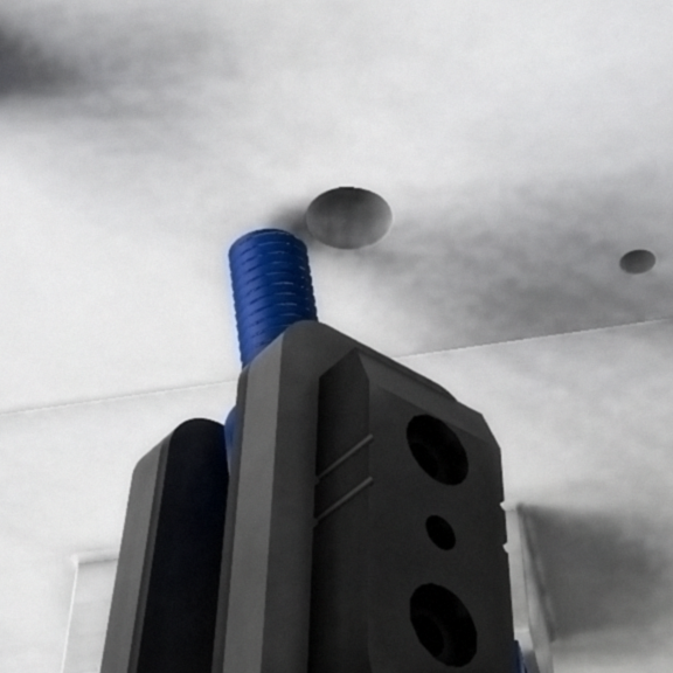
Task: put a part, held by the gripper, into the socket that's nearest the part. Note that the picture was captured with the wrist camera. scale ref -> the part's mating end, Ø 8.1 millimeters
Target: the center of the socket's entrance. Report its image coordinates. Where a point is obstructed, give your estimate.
(349, 219)

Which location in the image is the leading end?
(267, 251)

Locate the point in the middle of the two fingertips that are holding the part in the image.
(300, 487)

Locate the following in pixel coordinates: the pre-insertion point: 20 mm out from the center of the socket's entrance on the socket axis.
(349, 365)

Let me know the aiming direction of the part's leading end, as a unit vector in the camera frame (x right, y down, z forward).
[-0.13, -0.80, 0.59]

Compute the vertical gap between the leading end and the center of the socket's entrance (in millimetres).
5

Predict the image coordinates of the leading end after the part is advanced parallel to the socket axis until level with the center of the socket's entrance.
(269, 219)

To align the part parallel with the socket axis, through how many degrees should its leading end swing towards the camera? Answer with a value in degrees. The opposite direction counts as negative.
-7

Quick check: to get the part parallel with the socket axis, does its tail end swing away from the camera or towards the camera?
Towards

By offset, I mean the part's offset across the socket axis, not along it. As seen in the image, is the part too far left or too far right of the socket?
Too far left

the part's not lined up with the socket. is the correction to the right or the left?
to the right
